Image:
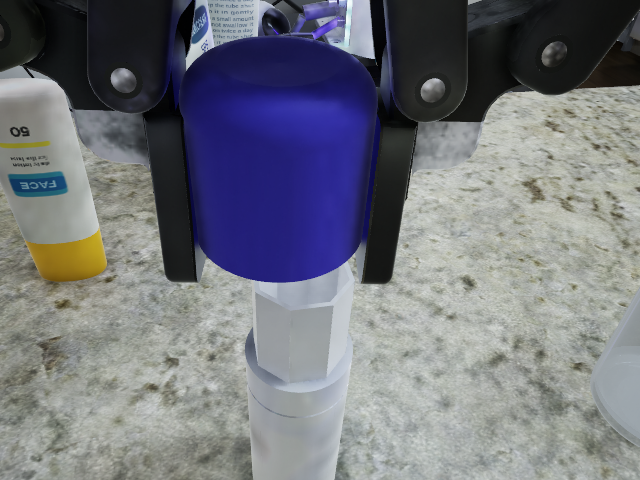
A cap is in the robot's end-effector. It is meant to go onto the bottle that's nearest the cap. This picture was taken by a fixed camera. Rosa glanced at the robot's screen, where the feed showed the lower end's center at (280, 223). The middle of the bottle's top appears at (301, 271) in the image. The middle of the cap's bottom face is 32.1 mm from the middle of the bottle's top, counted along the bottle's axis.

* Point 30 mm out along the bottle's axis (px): (306, 183)
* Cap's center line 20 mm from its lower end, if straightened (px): (281, 141)
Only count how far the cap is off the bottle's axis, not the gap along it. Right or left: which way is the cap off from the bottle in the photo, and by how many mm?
Left, 5.6 mm
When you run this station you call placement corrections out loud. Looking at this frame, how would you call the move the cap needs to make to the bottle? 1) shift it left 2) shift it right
2
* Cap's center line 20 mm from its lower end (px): (280, 142)
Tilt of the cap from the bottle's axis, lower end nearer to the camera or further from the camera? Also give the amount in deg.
1.7 degrees further
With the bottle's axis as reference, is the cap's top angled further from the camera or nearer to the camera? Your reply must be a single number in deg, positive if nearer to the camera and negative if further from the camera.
1.7
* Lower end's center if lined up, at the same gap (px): (306, 176)
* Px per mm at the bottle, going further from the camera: 2.4
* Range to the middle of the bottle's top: 14.8 cm
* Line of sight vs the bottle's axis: 47.4 degrees
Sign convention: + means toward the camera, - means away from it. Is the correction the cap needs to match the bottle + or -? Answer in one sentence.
The correction is -.
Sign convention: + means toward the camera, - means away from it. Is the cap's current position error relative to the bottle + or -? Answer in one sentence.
The error is +.
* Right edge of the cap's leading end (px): (363, 225)
